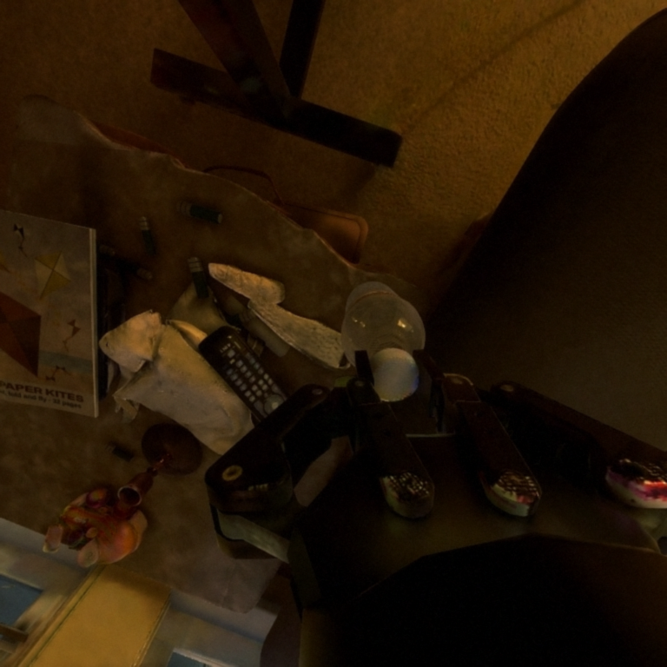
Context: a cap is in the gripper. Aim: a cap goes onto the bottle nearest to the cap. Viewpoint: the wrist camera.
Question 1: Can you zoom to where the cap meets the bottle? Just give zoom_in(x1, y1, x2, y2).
zoom_in(340, 310, 440, 410)
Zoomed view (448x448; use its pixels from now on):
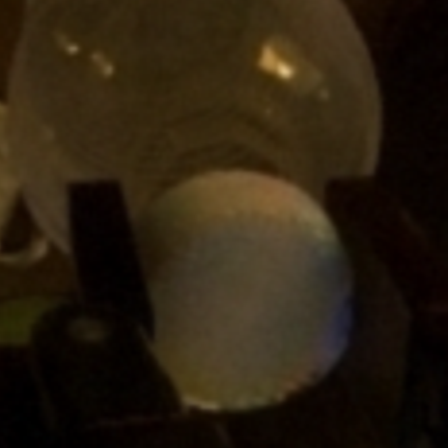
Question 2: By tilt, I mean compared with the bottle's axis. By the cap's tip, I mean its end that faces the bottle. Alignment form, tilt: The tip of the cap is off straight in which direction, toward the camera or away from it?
The tip is off straight by 9° toward the camera.
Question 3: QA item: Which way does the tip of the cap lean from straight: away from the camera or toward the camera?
The tip leans 9° toward the camera.
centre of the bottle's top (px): x=221, y=209
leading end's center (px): x=226, y=272
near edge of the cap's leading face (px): x=194, y=175
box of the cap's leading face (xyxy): [113, 169, 340, 368]
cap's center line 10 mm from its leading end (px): x=241, y=315
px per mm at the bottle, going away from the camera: 6.7
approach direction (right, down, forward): [0.06, -0.26, 0.96]
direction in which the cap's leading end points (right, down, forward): [0.00, -0.40, 0.92]
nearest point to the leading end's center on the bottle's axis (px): x=239, y=263
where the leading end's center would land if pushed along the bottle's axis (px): x=209, y=218
